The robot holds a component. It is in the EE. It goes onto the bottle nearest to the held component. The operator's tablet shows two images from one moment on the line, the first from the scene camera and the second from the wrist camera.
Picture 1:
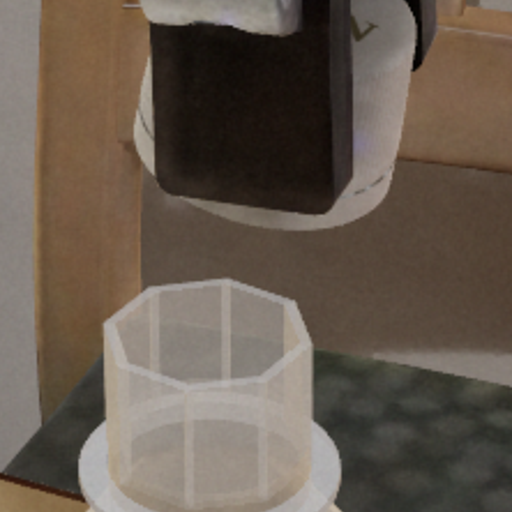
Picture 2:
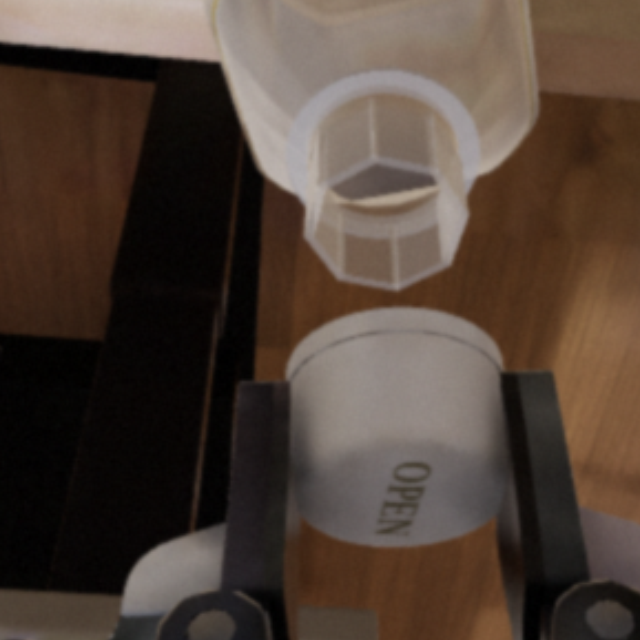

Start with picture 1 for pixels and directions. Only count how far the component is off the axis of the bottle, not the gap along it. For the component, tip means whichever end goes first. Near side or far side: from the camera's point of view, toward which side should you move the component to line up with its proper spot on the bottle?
Far side
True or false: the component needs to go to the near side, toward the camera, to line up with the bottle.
False
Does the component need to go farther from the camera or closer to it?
Farther from the camera, by 1.7 mm.
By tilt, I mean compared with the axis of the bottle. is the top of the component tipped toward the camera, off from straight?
yes
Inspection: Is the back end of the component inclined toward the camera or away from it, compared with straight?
The back end is inclined 3° toward the camera.
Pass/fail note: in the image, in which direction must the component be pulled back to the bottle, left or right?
Left
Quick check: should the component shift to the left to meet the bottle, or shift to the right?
It should shift to the left.
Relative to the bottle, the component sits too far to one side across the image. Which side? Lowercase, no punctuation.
right
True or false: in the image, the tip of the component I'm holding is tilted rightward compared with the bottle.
False
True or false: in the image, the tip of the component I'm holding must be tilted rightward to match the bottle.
True
